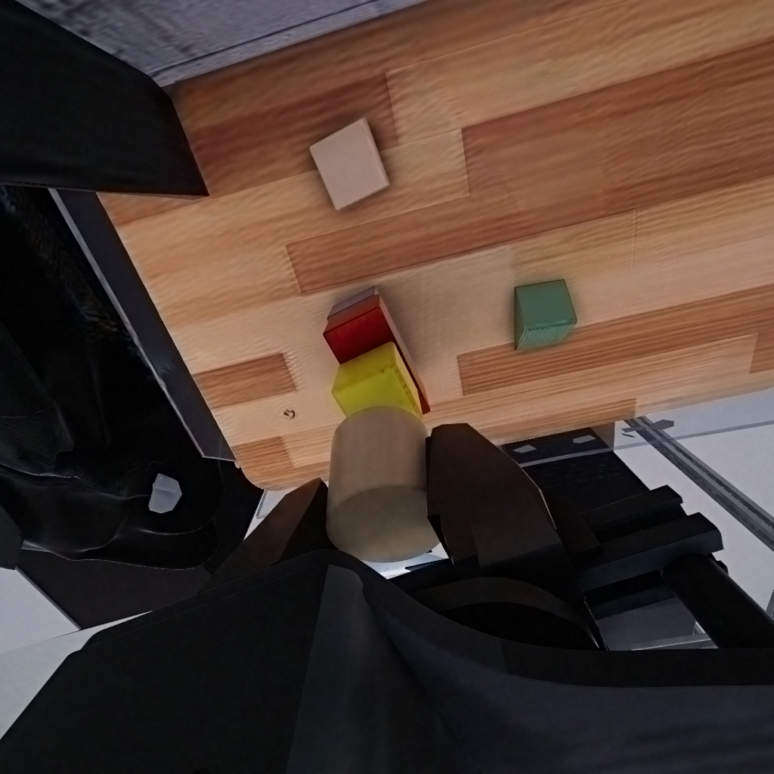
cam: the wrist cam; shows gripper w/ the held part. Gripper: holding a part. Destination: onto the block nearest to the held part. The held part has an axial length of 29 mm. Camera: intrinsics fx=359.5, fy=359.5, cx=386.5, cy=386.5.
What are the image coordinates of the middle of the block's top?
(377, 407)

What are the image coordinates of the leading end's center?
(380, 444)

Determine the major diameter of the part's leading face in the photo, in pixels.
98 px

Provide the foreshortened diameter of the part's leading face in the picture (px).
74 px

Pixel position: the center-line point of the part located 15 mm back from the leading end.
(384, 482)

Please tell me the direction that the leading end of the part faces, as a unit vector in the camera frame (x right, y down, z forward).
[-0.08, -0.54, 0.84]

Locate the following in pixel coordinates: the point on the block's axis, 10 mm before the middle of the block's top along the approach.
(377, 420)

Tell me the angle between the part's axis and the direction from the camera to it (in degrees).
42°

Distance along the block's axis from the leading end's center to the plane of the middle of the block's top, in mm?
39 mm

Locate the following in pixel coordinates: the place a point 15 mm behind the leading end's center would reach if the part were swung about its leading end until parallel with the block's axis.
(380, 478)

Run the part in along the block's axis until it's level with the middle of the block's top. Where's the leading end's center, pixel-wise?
(381, 386)

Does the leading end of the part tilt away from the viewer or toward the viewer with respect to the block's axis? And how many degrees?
Toward, 6°

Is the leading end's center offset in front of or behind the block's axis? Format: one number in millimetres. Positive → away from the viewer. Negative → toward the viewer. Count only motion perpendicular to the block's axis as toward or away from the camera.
-10

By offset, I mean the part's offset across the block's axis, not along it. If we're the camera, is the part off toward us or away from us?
toward us

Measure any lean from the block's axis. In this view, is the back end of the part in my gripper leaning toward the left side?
No

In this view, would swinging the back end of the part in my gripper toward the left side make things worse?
No
